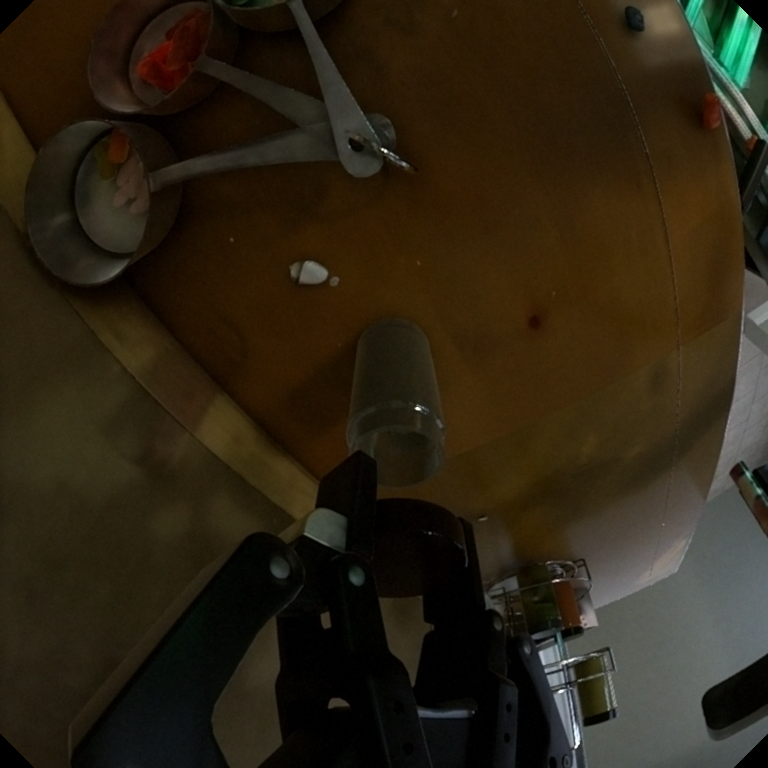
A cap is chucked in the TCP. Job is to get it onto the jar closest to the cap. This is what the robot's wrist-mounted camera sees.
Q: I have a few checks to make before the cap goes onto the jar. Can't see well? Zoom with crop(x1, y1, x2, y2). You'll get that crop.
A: crop(230, 360, 500, 630)
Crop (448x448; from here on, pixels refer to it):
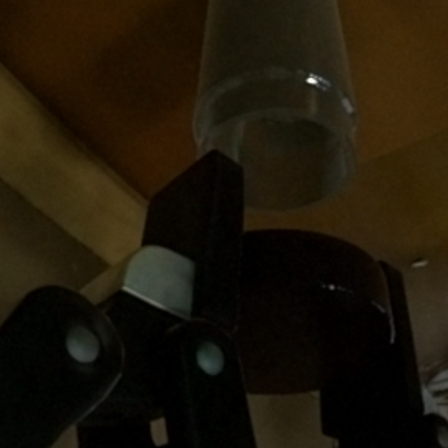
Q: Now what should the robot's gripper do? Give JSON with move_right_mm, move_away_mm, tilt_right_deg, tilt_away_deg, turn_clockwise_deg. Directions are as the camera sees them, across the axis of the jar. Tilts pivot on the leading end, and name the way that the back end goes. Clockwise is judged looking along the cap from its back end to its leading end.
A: {"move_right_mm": 0.8, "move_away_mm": -0.3, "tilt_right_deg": 0, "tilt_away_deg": 5, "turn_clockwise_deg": 0}
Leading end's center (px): [276, 298]
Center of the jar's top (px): [276, 167]
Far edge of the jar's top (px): [277, 215]
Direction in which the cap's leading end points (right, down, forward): [0.01, -0.51, 0.86]
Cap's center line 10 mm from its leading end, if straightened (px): [277, 342]
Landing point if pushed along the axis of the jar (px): [273, 167]
